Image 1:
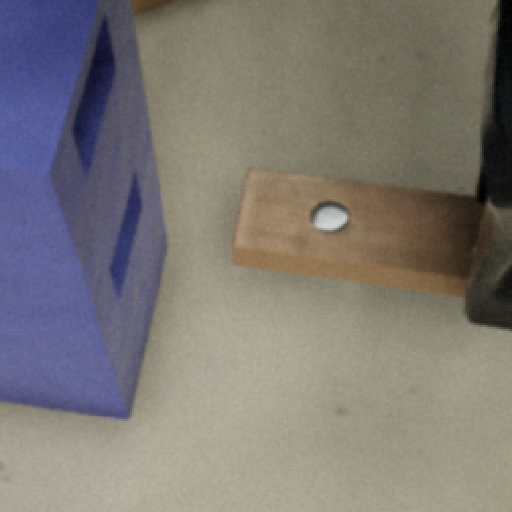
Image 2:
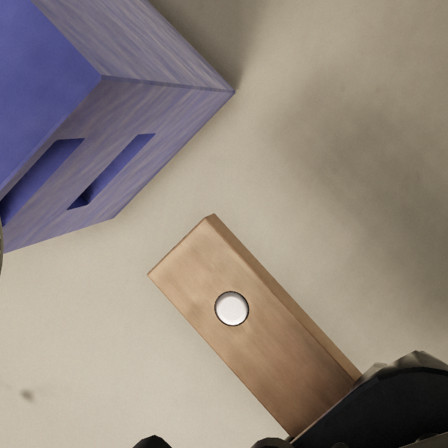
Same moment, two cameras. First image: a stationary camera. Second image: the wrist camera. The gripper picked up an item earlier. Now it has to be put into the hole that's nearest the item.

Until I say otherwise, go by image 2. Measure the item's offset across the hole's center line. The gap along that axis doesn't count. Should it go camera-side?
No.
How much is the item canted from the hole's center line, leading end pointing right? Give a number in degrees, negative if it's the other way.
0
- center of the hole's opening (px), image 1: (127, 236)
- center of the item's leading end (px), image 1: (240, 216)
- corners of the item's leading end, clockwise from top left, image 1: (247, 166), (248, 188), (233, 266), (232, 246)
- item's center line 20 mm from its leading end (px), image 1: (344, 229)
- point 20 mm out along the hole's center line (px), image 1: (225, 249)
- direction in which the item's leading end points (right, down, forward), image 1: [-0.98, -0.15, 0.10]
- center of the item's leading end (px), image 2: (180, 243)
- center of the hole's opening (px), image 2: (111, 171)
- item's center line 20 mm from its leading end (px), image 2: (246, 315)
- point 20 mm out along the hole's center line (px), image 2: (173, 237)
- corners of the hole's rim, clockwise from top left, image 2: (137, 134), (156, 133), (87, 204), (65, 210)
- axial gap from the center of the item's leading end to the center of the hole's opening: 22.7 mm
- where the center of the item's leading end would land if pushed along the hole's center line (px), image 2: (106, 164)
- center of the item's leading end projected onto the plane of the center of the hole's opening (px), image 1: (124, 201)
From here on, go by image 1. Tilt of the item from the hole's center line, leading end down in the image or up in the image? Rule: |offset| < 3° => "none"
none
